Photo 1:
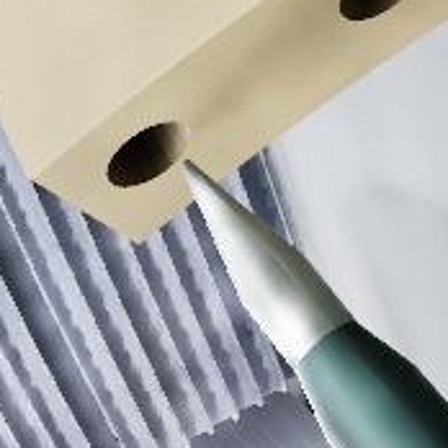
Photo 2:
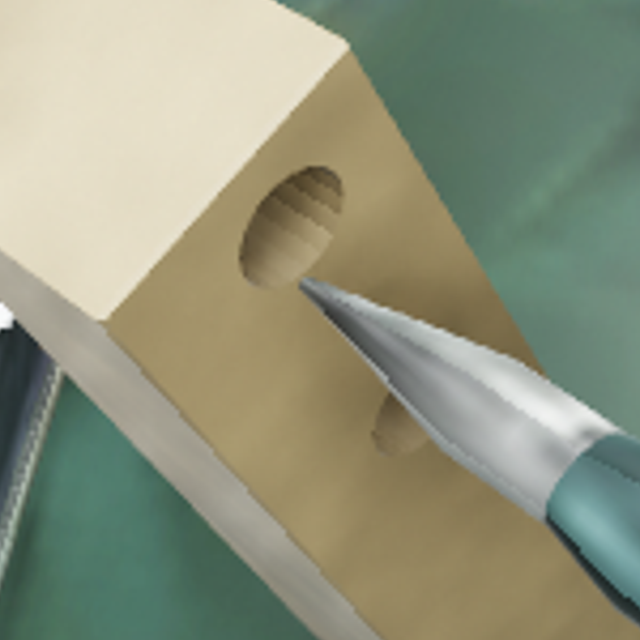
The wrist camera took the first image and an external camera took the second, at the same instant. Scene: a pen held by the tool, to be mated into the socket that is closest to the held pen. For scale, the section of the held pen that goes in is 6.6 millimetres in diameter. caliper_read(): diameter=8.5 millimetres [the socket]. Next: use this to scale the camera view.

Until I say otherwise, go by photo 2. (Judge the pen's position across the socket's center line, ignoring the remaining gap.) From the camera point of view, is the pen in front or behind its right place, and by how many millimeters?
Behind, 2 mm
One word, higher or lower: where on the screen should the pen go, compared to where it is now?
higher
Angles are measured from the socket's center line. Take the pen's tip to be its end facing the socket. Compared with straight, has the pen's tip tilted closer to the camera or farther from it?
Closer to the camera.
